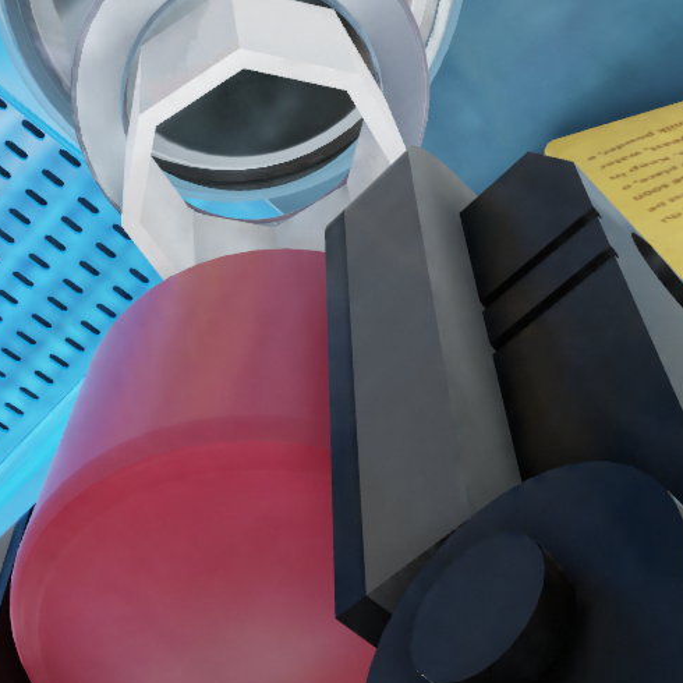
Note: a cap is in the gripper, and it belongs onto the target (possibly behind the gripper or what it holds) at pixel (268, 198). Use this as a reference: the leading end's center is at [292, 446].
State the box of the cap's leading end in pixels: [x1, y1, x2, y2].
[78, 250, 508, 606]

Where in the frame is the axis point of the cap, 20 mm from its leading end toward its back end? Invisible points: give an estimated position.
[268, 648]

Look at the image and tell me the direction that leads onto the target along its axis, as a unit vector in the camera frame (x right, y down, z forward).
[-0.10, -0.61, 0.78]

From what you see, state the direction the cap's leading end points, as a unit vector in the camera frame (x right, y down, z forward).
[0.05, -0.61, 0.79]

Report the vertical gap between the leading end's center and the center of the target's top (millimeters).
26 mm

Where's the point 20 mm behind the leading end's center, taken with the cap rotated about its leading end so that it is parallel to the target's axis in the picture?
[322, 649]

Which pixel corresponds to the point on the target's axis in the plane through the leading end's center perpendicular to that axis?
[295, 359]

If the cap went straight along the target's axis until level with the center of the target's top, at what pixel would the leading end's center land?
[267, 275]

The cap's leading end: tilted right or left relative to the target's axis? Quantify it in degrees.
Right, 9°

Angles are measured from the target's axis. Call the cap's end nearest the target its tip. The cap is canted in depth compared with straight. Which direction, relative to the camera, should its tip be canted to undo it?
Toward the camera

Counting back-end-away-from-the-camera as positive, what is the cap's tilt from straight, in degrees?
-2 degrees

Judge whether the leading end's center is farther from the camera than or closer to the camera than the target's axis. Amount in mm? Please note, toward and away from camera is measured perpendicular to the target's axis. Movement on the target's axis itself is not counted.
Farther, 7 mm

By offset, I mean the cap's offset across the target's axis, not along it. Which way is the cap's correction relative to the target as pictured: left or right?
Right

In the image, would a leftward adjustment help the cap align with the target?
No

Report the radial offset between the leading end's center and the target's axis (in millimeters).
7 mm
